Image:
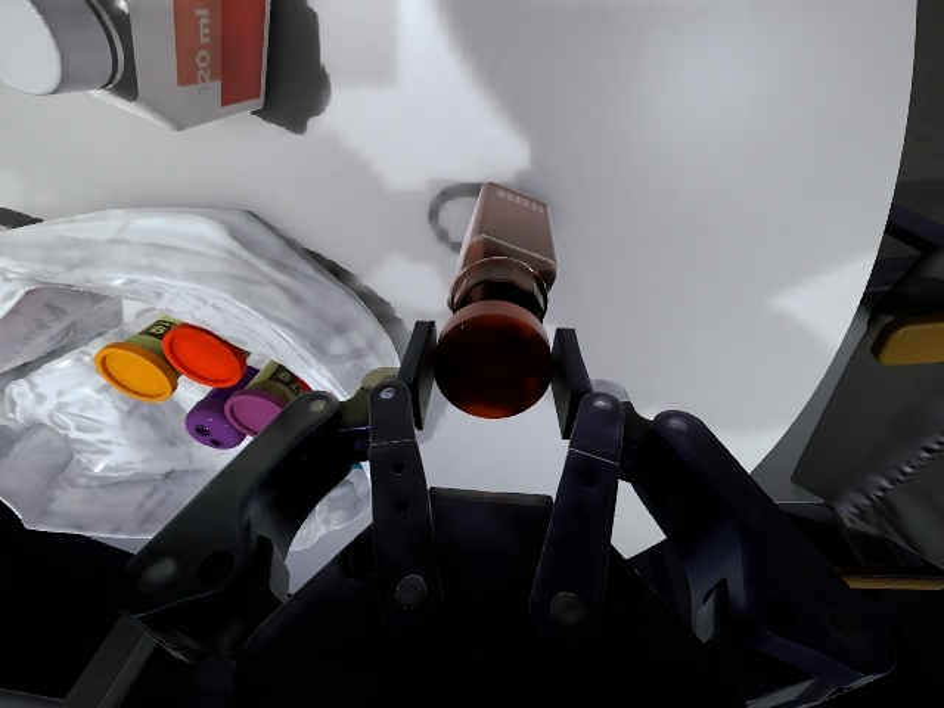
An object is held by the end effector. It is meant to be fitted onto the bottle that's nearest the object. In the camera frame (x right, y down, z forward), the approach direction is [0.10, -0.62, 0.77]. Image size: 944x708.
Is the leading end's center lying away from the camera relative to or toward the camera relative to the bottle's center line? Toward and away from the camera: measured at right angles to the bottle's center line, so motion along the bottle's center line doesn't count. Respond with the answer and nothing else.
away
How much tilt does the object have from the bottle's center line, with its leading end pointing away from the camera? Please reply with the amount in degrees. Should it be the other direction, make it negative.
12
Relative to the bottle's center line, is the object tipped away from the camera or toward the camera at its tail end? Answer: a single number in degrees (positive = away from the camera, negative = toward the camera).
-12
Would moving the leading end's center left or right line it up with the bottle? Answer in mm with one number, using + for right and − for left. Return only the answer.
0.6
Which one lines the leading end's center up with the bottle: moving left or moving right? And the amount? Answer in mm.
right, 0.6 mm
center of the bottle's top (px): (497, 319)
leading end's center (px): (492, 353)
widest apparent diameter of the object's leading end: 113 px
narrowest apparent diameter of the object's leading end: 100 px
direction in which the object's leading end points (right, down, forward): [0.07, -0.45, 0.89]
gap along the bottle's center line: 15.2 mm
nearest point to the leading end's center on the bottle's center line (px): (495, 341)
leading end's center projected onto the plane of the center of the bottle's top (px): (494, 330)
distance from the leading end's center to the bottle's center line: 5.8 mm
